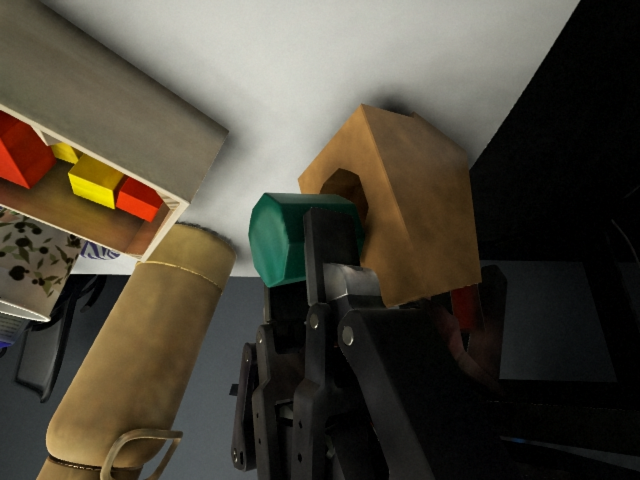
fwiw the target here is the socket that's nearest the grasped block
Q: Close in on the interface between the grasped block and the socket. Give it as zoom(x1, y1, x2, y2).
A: zoom(230, 100, 480, 350)
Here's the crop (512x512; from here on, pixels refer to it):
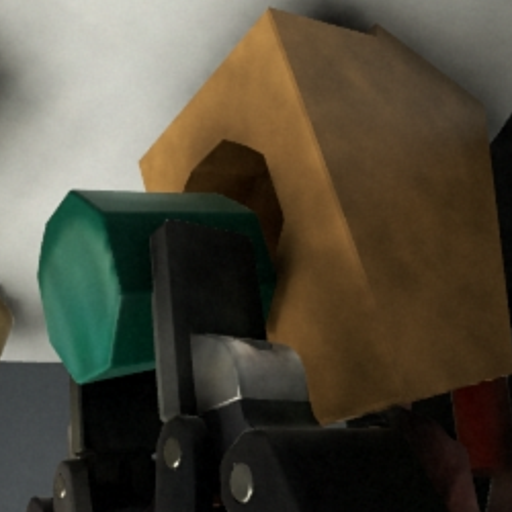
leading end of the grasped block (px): [221, 277]
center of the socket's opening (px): [224, 223]
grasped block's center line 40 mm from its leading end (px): [74, 287]
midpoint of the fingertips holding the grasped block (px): [152, 268]
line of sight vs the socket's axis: 52°
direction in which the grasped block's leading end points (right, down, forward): [0.82, -0.06, 0.57]
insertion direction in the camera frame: [0.83, -0.05, 0.56]
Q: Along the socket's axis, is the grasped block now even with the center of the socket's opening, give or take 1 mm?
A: no
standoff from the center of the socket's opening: 3 mm
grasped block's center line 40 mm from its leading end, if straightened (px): [73, 284]
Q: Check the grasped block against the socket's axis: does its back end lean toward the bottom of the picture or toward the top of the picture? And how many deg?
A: down, 1°
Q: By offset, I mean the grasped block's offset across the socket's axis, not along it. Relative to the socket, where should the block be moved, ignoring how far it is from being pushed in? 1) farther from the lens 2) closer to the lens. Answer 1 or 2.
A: 1
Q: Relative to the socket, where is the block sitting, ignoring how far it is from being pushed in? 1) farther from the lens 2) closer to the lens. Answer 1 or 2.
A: 2
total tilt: 1°
